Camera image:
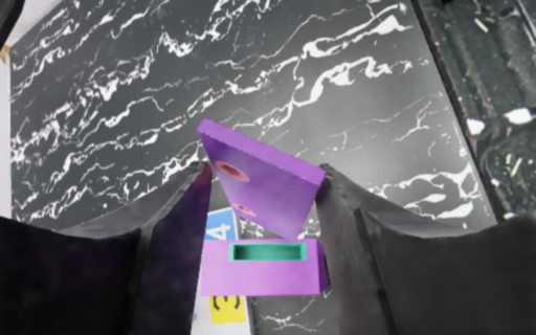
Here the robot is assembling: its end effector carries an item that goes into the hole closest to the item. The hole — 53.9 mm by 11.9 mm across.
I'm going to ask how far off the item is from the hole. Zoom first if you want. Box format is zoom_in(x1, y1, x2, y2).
zoom_in(150, 110, 330, 290)
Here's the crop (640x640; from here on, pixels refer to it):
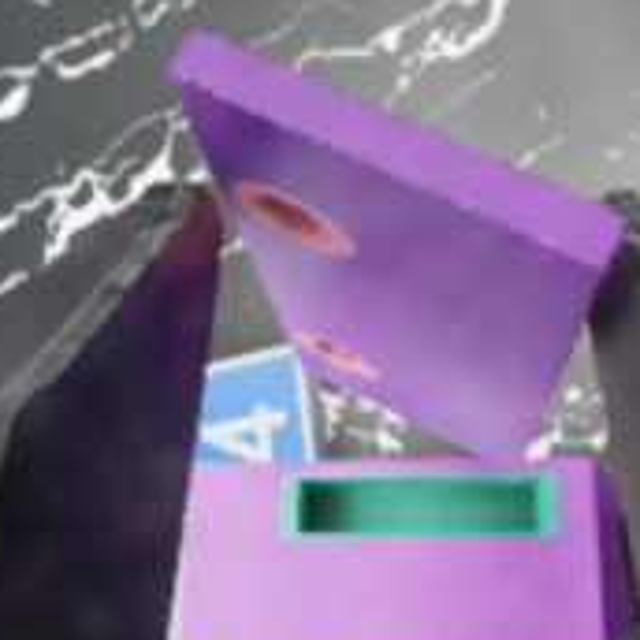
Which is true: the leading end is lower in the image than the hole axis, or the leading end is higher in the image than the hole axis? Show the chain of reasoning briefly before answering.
Leading end at (413, 406), hole at (419, 504)
Gap along the axis ≈ 35.0 mm
Pushed straight in, it lands at (416, 437)
Its miss has a component of 67.9 px up in the image
Scale that way ≈ 4.53 px/mm
Offset = 67.9 / 4.53 = 15.0 mm
Answer: Higher
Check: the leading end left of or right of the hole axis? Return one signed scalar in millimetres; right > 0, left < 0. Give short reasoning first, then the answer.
Leading end at (413, 406), hole at (419, 504)
Gap along the axis ≈ 35.0 mm
Pushed straight in, it lands at (416, 437)
Its miss has a component of 3.4 px left
Scale that way ≈ 4.46 px/mm
Offset = 3.4 / 4.46 = 0.8 mm
Answer: -0.8
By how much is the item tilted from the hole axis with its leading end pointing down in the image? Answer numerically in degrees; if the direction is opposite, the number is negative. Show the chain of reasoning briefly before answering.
Leading end at (413, 406)
50 mm back along its center line: (408, 344)
If it were straight, that would be at (409, 345)
The difference has a component of 0.9 px up in the image
At about 6.11 px/mm, that's 0.9 / 6.11 = 0.1 mm
Its back end leans asin(0.1 / 50) = 0° that way
Answer: 0
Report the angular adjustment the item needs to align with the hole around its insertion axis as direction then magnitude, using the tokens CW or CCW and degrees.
CCW 27
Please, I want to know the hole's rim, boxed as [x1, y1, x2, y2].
[297, 476, 542, 534]
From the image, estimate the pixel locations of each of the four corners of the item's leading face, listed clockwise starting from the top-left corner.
(314, 342), (530, 446), (517, 474), (300, 368)
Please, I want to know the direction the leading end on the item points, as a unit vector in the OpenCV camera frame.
[0.01, 0.36, 0.93]
